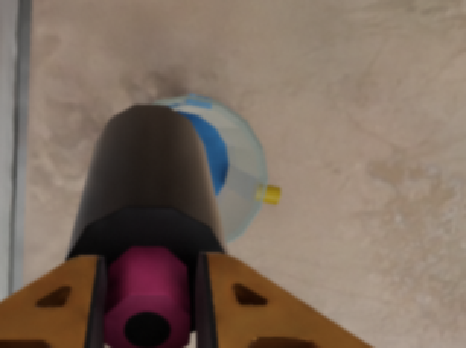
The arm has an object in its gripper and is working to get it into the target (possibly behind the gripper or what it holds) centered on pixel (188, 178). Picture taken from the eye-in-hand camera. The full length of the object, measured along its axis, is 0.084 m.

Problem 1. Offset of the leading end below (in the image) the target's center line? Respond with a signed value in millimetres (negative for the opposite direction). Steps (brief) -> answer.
Leading end at [149, 156], target at [188, 178]
Gap along the axis ≈ 9.6 mm
Pushed straight in, it lands at [149, 155]
Its miss has a component of 23.5 px up in the image
Scale that way ≈ 3.16 px/mm
Offset = 23.5 / 3.16 = 7.4 mm
Answer: -7.4
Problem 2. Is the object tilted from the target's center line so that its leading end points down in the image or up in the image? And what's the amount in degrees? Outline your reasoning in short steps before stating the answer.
Leading end at [149, 156]
50 mm back along its center line: [148, 236]
If it were straight, that would be at [150, 168]
The difference has a component of 69.1 px down in the image
At about 4.51 px/mm, that's 69.1 / 4.51 = 15.3 mm
Its tail end leans asin(15.3 / 50) = 18° that way, so its leading end points up in the image
Answer: 18 deg up
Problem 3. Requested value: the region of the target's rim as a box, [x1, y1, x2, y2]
[115, 106, 258, 248]
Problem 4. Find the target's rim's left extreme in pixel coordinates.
[115, 179]
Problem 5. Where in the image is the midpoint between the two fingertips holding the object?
[147, 266]
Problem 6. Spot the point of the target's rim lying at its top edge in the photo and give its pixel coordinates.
[188, 105]
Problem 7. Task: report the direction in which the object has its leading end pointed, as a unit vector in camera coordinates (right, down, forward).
[-0.03, -0.45, 0.89]
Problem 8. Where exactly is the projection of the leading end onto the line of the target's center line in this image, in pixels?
[190, 181]
